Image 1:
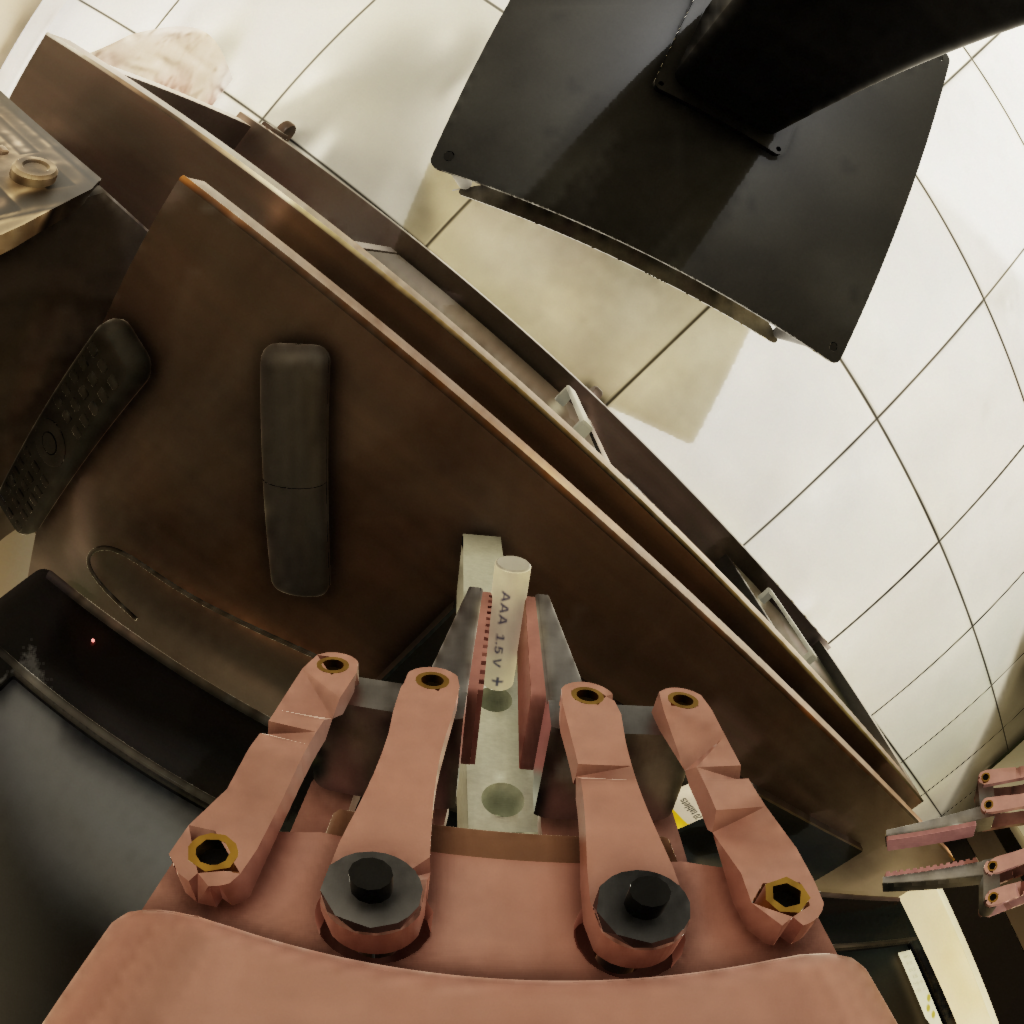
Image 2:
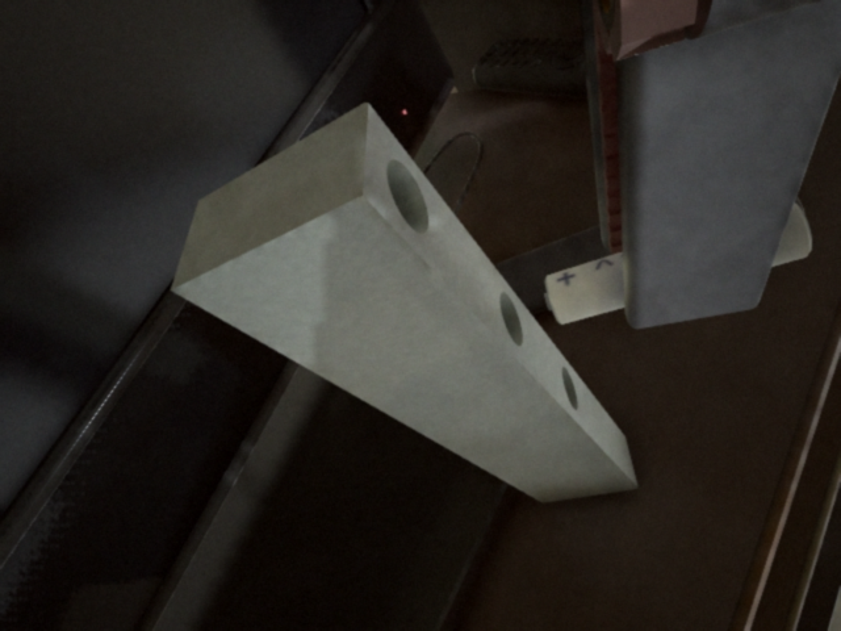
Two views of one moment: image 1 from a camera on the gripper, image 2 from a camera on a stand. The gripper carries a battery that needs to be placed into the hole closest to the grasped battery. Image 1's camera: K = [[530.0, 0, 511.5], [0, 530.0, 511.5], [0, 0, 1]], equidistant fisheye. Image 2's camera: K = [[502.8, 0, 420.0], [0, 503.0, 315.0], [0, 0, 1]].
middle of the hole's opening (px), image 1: (494, 699)
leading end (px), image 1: (496, 684)
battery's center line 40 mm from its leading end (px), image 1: (511, 575)
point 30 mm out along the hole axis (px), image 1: (506, 629)
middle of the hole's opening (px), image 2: (511, 318)
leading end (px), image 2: (547, 302)
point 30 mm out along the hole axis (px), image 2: (660, 271)
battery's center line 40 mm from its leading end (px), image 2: (771, 235)
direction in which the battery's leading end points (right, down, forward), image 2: [-0.89, 0.28, 0.37]
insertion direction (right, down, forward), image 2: [-0.86, 0.30, 0.42]
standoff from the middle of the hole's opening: 8.4 mm
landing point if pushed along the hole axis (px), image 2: (508, 314)
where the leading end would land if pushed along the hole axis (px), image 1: (493, 702)
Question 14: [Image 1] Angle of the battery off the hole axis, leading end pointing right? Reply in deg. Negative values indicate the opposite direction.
1
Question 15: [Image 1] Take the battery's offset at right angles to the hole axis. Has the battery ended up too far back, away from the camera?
No
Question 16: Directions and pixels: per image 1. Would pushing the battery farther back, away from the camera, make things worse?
No
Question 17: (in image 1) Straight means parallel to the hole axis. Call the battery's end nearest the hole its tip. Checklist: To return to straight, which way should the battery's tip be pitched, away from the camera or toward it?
The tip should be pitched 3° away from the camera.
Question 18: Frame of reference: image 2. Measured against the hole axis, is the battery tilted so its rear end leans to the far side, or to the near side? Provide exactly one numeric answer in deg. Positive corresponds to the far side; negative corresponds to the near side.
3
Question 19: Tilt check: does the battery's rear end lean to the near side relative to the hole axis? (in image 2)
no
